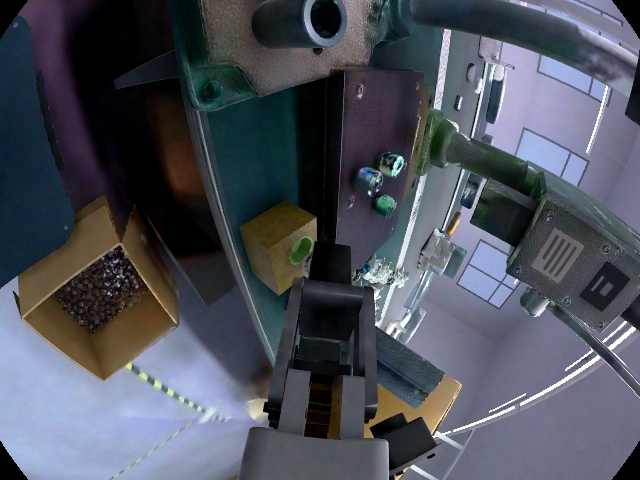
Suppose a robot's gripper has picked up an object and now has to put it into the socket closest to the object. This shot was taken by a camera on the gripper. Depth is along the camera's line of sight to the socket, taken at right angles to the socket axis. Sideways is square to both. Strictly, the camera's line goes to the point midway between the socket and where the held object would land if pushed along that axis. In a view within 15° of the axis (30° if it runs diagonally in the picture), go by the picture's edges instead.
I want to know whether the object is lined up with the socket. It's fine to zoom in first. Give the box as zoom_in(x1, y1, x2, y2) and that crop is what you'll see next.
zoom_in(250, 200, 350, 300)
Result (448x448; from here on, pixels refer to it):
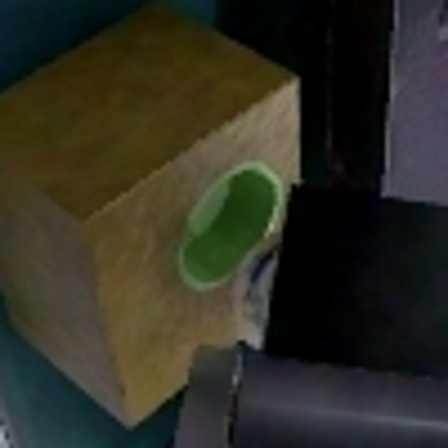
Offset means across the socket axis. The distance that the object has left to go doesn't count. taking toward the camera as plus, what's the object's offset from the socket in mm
+4.0 mm
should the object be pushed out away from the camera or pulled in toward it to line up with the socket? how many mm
pushed out away from the camera, 4.0 mm
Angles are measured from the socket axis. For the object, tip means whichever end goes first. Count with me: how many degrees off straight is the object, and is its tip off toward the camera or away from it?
4 degrees, toward the camera.
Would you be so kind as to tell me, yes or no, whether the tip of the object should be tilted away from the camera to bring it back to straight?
Yes
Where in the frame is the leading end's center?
[253, 270]
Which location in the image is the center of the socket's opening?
[231, 226]
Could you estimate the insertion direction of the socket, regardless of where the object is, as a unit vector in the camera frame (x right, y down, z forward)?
[-0.74, -0.45, 0.50]
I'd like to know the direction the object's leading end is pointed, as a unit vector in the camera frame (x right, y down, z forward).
[-0.78, -0.45, 0.44]
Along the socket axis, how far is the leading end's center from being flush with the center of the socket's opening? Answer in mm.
10.2 mm
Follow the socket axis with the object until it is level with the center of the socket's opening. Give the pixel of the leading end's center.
[207, 238]
